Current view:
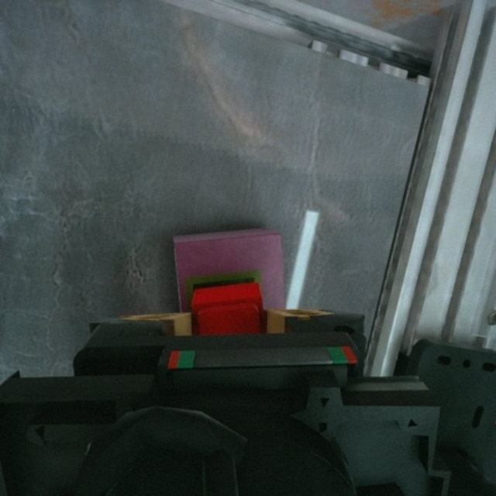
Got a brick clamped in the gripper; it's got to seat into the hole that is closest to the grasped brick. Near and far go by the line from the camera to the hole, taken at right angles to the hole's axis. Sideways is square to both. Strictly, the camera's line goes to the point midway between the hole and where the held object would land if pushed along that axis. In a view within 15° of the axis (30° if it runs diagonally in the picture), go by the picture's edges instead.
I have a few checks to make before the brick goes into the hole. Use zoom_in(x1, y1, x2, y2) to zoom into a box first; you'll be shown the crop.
zoom_in(160, 250, 300, 390)
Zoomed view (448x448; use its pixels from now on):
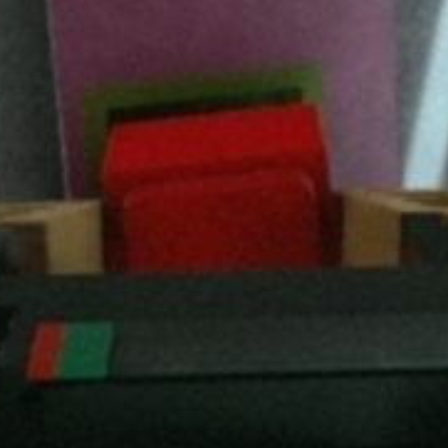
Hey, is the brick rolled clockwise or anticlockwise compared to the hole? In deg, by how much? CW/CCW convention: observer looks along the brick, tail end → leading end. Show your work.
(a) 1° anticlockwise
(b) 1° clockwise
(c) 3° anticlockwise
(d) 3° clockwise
Across its leading end, its midline runs from [126, 220] to [326, 197]
Matched to the hole, that would run from [125, 216] to [326, 201]
So it's rolled about 3° anticlockwise
Final answer: c
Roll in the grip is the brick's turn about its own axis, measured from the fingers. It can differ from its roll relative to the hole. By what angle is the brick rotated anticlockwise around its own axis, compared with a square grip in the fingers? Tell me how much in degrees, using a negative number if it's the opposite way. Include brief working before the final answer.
Across its leading end, its midline runs from [126, 220] to [326, 197]
Square in the fingers, that would run from [125, 210] to [326, 207]
So it's rolled about 6° anticlockwise
Final answer: 6
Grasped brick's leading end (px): [226, 208]
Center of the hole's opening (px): [213, 193]
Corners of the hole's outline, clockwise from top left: [105, 109], [302, 86], [314, 274], [123, 301]
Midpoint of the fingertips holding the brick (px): [225, 206]
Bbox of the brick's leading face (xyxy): [112, 102, 335, 311]
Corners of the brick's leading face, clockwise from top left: [112, 125], [316, 102], [335, 288], [139, 311]
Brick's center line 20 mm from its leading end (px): [226, 266]
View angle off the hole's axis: 19°
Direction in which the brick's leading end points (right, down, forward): [-0.05, -0.24, 0.97]
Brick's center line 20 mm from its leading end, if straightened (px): [249, 251]
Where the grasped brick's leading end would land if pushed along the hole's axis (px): [217, 191]
